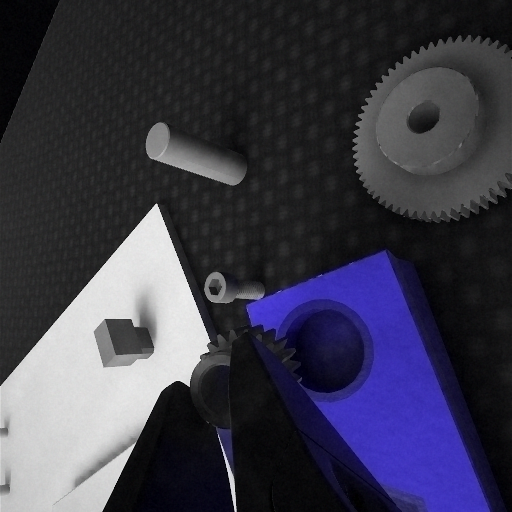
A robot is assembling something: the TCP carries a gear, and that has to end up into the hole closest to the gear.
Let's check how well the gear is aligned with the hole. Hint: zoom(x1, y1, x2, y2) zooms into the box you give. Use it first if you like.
zoom(120, 190, 400, 470)
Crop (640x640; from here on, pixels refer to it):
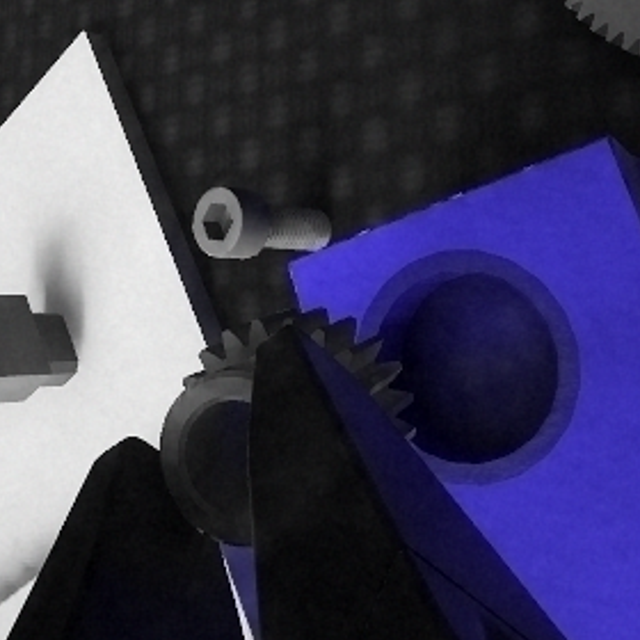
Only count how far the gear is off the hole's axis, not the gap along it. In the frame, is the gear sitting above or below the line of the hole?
Below
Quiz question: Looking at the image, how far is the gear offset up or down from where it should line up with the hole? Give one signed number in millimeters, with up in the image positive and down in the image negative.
-2 mm
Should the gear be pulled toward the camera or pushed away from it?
pulled
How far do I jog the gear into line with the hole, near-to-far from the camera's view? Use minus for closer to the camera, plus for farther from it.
-8 mm
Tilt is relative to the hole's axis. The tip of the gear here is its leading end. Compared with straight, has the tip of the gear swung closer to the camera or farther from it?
farther
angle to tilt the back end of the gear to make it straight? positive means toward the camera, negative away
-2°
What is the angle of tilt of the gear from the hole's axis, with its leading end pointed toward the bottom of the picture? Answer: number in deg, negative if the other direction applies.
-7
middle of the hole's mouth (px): (462, 365)
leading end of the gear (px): (313, 411)
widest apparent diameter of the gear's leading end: 215 px
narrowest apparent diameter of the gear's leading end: 193 px
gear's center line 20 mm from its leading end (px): (237, 458)
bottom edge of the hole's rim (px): (486, 462)
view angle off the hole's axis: 16°
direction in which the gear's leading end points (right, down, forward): [0.34, 0.03, 0.94]
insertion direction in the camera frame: [0.40, 0.13, 0.91]
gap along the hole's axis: 32 mm
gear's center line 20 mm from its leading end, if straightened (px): (223, 433)
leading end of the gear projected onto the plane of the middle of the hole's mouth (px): (408, 389)
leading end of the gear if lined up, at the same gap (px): (379, 382)
